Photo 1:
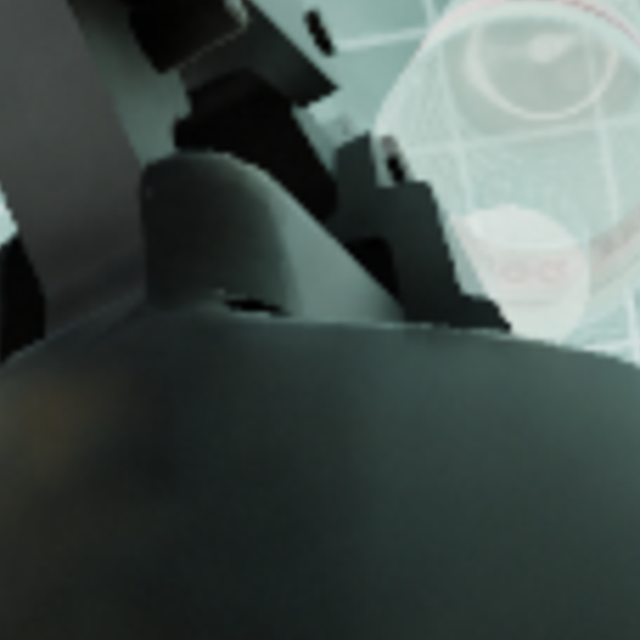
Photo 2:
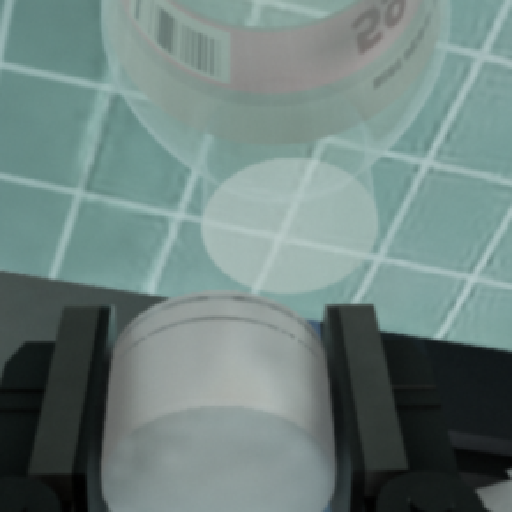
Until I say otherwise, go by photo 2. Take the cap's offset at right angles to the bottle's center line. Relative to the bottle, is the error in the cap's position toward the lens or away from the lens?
Away from the lens

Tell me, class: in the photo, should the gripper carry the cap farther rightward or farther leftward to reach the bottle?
It should carry it farther rightward.

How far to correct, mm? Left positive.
-10.8 mm
